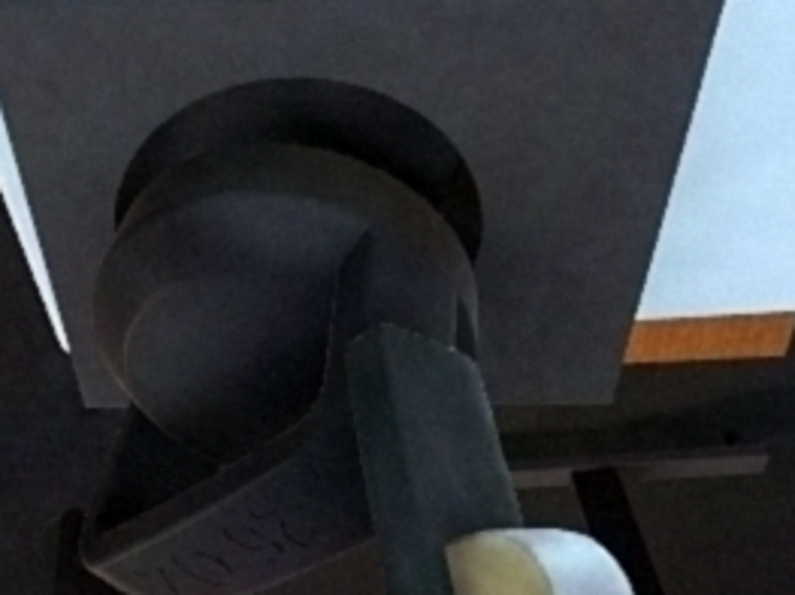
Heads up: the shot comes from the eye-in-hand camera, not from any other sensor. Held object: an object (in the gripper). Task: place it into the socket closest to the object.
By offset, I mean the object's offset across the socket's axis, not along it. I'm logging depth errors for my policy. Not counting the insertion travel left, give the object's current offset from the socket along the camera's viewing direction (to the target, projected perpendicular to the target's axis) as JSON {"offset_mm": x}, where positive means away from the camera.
{"offset_mm": 5.9}

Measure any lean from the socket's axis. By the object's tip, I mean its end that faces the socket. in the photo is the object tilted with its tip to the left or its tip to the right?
right

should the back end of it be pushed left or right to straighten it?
right

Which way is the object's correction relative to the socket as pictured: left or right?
Right
